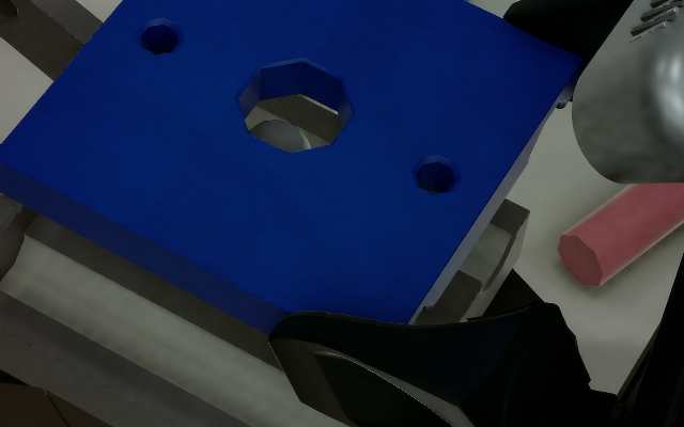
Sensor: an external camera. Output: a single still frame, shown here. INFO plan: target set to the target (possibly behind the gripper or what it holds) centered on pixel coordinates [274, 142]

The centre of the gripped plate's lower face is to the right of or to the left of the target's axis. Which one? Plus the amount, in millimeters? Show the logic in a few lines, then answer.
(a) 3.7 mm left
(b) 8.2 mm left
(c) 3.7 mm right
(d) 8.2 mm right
Lower end at [292, 139], target at [274, 142]
Gap along the axis ≈ 2.2 mm
Pushed straight on, it lands at [292, 145]
Its miss has a component of 17.7 px to the right
Scale that way ≈ 4.74 px/mm
Offset = 17.7 / 4.74 = 3.7 mm
Final answer: c
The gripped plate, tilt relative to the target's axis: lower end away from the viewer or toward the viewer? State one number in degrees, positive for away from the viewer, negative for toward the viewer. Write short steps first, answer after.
If it were straight, the gripped plate would be seen about 36° from end-on
It's seen about 36° from end-on
Its top leans 36 - 36 = 0°
Final answer: 0
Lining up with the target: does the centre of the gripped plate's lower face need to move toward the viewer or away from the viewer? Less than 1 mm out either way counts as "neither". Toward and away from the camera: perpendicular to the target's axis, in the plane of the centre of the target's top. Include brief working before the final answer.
Lower end at [292, 139], target at [274, 142]
Gap along the axis ≈ 2.2 mm
Pushed straight on, it lands at [292, 145]
Its miss has a component of 2.3 px toward the viewer
Scale that way ≈ 3.86 px/mm
Offset = 2.3 / 3.86 = 0.6 mm
Final answer: neither
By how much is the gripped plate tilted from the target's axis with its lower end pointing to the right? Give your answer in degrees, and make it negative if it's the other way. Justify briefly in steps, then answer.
Lower end at [292, 139]
10 mm back along its center line: [295, 111]
If it were straight, that would be at [294, 111]
The difference has a component of 0.2 px to the right
At about 4.84 px/mm, that's 0.2 / 4.84 = 0.0 mm
Its top leans asin(0.0 / 10) = 0° that way
Final answer: 0
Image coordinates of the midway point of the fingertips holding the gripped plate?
[413, 189]
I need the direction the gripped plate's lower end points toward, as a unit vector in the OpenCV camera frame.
[-0.07, 0.56, 0.83]
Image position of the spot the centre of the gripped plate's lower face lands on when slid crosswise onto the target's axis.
[275, 136]
